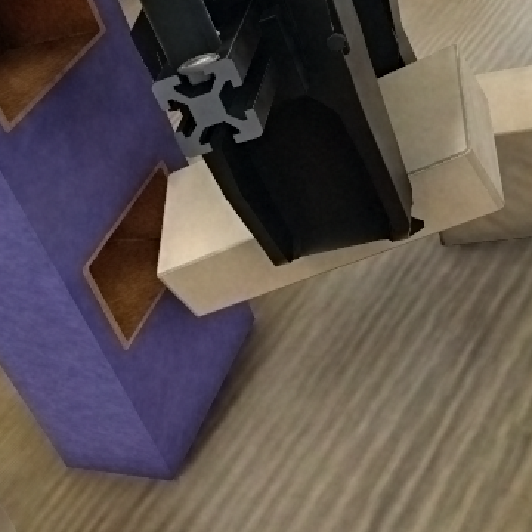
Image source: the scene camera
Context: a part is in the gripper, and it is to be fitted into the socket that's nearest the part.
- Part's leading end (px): (181,244)
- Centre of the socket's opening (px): (145,251)
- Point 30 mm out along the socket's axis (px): (276,246)
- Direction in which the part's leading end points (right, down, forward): [-0.80, 0.32, 0.50]
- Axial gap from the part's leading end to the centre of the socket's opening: 10.2 mm
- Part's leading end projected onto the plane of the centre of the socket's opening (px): (139,246)
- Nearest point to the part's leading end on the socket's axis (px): (187,249)

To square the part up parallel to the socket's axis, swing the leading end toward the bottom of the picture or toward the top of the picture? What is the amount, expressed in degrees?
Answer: Up, 18°

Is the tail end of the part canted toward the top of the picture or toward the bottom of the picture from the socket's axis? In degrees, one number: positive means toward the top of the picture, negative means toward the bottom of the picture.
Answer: 18

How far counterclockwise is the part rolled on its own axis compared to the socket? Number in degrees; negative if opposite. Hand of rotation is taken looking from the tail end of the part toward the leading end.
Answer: 12

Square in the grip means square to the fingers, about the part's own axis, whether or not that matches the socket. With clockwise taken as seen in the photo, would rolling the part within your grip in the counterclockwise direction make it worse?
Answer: Yes

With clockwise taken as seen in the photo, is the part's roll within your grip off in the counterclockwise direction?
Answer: Yes

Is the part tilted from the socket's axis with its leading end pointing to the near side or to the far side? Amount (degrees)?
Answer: Near side, 3°

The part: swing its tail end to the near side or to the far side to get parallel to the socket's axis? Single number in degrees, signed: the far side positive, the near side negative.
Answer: -3

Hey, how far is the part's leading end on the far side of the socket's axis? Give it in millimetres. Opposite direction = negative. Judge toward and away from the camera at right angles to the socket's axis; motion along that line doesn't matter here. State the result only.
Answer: -2.1

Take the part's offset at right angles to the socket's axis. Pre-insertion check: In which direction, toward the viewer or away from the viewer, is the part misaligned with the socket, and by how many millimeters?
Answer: Toward the viewer, 2.1 mm
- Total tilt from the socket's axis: 18°
